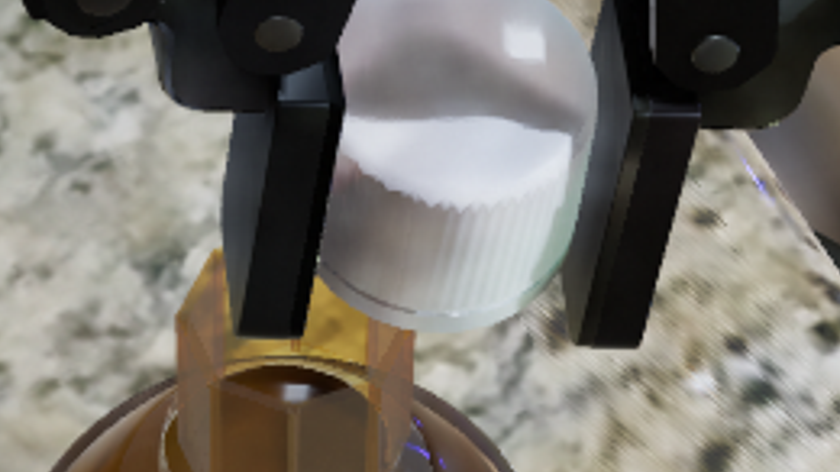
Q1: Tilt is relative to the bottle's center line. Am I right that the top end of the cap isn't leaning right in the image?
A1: No

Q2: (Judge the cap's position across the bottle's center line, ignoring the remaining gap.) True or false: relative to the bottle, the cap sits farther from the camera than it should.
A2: True

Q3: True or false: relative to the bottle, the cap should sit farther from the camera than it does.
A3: False

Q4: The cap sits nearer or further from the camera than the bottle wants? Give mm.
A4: Further, 7.1 mm.

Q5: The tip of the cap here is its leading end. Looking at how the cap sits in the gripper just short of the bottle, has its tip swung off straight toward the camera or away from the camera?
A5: Its tip has swung 5.0° away from the camera.

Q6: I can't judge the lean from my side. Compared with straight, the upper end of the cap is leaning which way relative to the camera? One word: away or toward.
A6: toward

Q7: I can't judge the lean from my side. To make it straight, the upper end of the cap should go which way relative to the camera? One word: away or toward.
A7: away

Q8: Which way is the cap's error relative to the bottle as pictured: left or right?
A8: Right

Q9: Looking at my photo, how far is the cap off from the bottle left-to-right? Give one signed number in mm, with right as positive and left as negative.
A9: +14.4 mm
